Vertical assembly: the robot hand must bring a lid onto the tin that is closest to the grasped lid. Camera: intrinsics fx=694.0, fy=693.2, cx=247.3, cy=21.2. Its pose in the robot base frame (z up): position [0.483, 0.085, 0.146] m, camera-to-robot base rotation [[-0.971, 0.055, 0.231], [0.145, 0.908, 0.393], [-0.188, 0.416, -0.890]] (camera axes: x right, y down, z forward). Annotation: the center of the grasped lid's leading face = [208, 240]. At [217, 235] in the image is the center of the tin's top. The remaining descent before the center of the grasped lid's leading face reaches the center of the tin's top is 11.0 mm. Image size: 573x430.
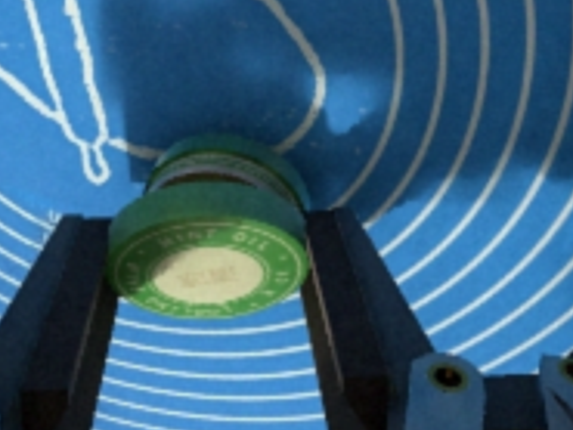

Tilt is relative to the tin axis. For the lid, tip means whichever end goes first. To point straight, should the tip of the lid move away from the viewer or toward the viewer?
away

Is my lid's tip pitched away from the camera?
No.

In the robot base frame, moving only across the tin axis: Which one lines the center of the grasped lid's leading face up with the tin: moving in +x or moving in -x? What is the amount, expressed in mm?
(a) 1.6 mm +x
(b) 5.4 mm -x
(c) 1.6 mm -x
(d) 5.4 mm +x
a

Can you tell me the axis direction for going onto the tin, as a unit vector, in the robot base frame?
[0.00, 0.00, -1.00]

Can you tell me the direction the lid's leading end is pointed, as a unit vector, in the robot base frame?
[0.18, -0.31, -0.93]

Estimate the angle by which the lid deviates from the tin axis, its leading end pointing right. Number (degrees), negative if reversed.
-17

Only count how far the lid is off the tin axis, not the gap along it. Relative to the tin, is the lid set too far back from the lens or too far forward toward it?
Too far forward toward the lens, 8.1 mm.

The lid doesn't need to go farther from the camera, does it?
Yes, it does.

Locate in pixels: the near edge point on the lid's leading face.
[234, 182]

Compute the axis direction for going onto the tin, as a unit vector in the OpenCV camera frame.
[0.19, -0.42, 0.89]

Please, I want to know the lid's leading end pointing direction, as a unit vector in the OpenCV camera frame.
[-0.04, -0.66, 0.75]

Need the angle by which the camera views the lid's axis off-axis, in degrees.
59

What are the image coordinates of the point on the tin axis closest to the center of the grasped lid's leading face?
[207, 267]

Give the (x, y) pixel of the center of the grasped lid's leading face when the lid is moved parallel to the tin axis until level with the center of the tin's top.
[218, 209]
